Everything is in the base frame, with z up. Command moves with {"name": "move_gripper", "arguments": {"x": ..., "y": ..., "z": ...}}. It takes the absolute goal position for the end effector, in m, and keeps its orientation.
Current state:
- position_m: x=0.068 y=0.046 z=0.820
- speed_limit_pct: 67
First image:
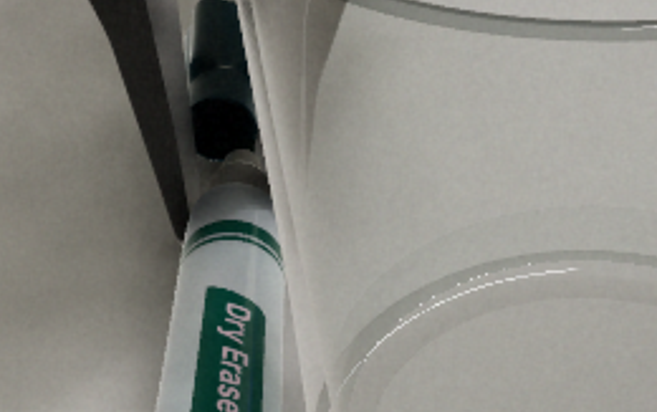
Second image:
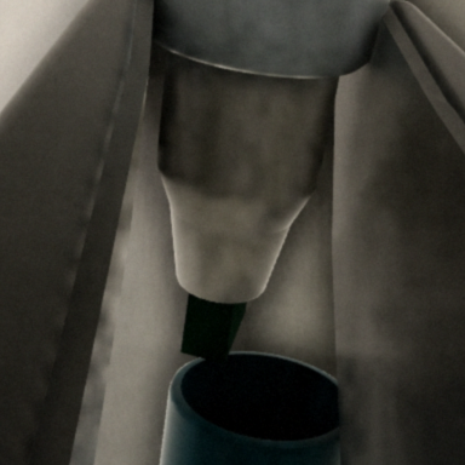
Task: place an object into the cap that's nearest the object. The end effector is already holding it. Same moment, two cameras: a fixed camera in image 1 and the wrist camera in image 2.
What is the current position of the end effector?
x=0.068 y=0.046 z=0.820
